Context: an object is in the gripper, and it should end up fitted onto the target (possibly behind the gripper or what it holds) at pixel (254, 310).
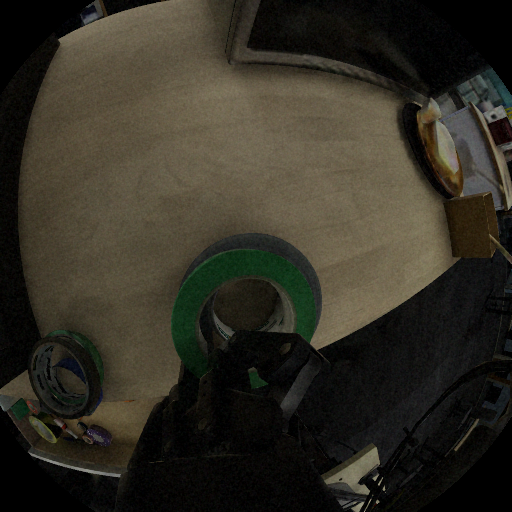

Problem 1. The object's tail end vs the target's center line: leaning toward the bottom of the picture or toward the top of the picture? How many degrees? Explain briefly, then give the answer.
Leading end at (242, 317)
20 mm back along its center line: (247, 326)
If it were straight, that would be at (247, 324)
The difference has a component of 1.1 px toward the bottom of the picture
At about 1.21 px/mm, that's 1.1 / 1.21 = 0.9 mm
Its tail end leans asin(0.9 / 20) = 3° that way, so its leading end points toward the top of the picture
So: Down, 3 deg
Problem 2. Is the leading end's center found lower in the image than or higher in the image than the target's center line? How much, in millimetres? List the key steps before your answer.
Leading end at (242, 317), target at (254, 310)
Gap along the axis ≈ 8.1 mm
Pushed straight on, it lands at (241, 315)
Its miss has a component of 4.0 px toward the bottom of the picture
Scale that way ≈ 1.06 px/mm
Offset = 4.0 / 1.06 = 3.8 mm
So: Lower, 3.8 mm
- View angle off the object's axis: 22 deg
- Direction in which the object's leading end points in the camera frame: [-0.25, -0.04, 0.97]
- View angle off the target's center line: 19 deg
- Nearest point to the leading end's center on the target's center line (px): (256, 312)
